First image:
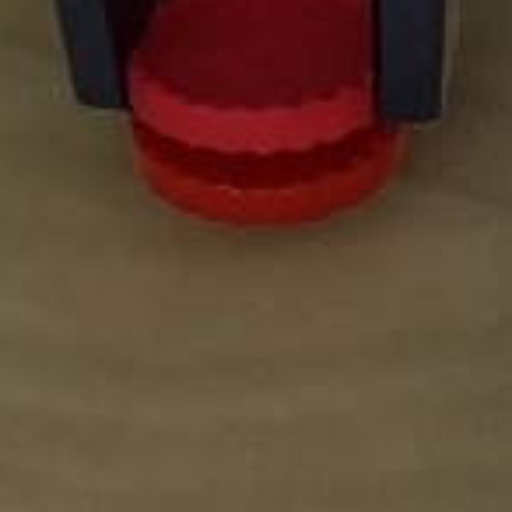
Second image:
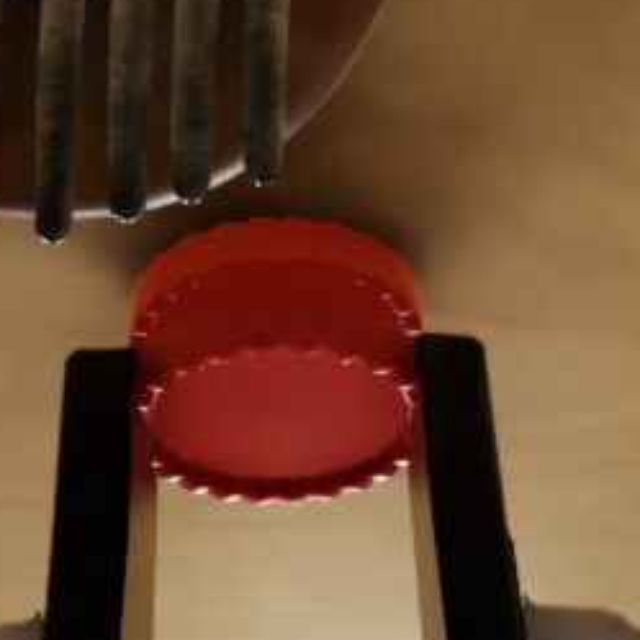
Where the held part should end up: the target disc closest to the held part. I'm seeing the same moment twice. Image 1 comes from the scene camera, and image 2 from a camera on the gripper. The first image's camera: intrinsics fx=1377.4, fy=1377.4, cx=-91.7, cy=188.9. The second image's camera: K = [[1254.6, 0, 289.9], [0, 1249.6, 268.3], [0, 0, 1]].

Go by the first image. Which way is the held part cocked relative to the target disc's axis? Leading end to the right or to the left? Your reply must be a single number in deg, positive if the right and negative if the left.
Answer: 0.6
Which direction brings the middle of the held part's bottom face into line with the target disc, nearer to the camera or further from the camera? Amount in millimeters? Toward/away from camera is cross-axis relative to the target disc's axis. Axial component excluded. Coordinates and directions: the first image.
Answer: 0 mm
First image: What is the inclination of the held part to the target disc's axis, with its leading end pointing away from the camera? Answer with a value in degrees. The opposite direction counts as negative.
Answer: -1.4
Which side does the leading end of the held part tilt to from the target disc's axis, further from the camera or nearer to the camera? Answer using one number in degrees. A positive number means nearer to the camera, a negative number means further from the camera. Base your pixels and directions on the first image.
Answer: 1.4
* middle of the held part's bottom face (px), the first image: (262, 77)
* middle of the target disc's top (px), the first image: (263, 105)
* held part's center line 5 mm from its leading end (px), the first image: (260, 41)
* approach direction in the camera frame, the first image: [0.19, 0.78, 0.60]
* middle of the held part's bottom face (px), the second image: (278, 384)
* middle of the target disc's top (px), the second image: (276, 350)
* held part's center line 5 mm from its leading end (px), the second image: (279, 425)
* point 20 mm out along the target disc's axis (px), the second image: (282, 519)
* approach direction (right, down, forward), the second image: [-0.04, -0.80, 0.60]
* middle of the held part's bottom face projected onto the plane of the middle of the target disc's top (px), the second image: (277, 351)
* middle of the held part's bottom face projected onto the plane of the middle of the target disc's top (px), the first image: (263, 106)
